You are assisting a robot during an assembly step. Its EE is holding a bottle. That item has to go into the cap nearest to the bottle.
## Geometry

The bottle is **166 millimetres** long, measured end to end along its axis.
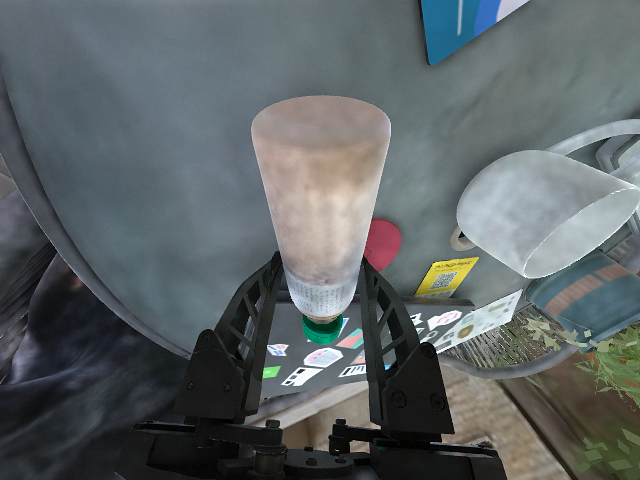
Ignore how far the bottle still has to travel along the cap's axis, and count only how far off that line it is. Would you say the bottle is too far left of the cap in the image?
Yes

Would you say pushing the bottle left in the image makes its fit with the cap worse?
Yes

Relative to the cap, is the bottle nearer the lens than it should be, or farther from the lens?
Nearer

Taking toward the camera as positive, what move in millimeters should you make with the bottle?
-5 mm

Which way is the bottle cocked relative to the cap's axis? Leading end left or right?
Right

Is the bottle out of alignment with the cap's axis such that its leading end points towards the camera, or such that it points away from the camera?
Away

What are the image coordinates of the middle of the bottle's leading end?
[322, 305]

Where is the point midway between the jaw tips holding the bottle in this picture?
[321, 244]

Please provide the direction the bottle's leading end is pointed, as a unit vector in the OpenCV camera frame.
[0.01, 0.65, 0.76]

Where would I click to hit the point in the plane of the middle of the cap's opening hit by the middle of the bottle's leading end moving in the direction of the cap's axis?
[319, 320]

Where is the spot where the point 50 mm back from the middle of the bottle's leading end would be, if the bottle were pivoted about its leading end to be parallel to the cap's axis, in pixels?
[328, 263]
